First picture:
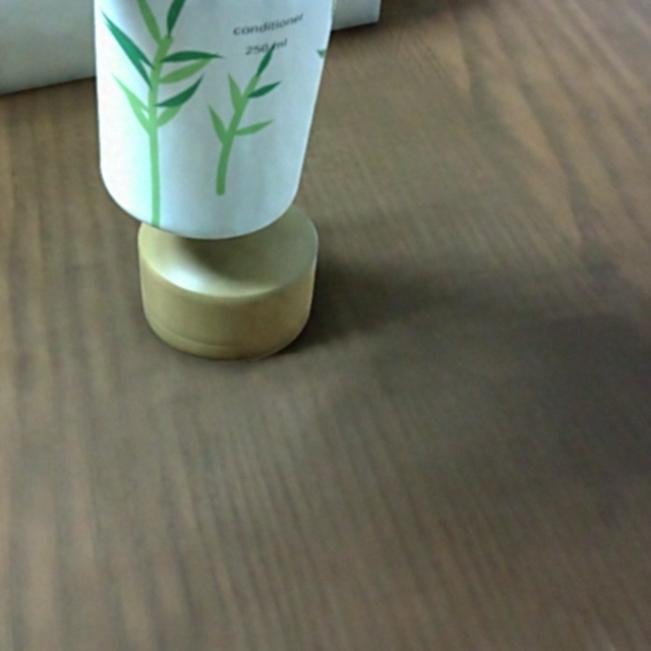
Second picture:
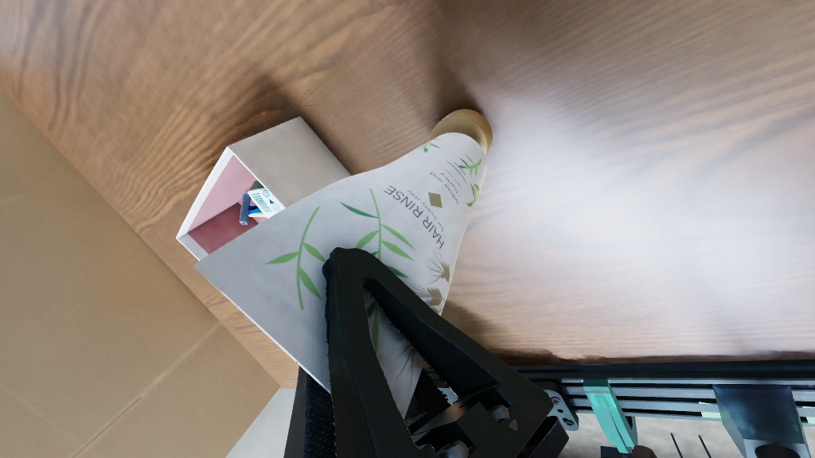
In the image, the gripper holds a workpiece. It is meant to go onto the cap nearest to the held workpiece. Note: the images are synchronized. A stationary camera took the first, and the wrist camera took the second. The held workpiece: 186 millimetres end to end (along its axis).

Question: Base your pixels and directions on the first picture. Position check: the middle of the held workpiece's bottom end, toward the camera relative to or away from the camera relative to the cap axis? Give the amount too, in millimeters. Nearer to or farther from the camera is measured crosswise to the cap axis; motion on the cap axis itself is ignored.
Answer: 2 mm toward
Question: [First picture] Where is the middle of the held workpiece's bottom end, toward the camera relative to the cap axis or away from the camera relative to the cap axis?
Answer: toward
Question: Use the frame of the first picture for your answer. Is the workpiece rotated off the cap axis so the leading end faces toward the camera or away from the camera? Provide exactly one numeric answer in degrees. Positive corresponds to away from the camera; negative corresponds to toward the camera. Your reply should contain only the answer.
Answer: 4.6
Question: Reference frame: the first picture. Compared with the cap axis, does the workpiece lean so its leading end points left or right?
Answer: left
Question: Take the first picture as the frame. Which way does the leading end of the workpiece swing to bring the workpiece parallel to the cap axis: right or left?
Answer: right
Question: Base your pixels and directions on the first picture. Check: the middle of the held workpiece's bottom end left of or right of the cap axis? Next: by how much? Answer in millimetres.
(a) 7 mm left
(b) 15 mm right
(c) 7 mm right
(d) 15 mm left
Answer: a
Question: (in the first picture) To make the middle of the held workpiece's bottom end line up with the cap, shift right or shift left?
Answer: right
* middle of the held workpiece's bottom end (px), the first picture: (200, 174)
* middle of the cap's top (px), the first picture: (228, 236)
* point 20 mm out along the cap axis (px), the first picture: (229, 174)
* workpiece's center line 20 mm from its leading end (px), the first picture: (207, 110)
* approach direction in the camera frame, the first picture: [-0.07, 0.72, 0.69]
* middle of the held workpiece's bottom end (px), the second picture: (454, 165)
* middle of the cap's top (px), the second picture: (457, 146)
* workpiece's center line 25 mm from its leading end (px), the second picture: (445, 176)
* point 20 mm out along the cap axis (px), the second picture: (449, 156)
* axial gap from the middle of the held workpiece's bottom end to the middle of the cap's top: 22 mm
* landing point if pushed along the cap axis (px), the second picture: (461, 155)
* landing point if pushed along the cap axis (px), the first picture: (200, 241)
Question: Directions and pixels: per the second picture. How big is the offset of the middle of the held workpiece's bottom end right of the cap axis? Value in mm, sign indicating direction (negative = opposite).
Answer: 5
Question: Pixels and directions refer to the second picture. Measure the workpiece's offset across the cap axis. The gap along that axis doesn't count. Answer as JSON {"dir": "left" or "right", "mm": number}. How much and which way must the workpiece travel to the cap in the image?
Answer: {"dir": "left", "mm": 5}
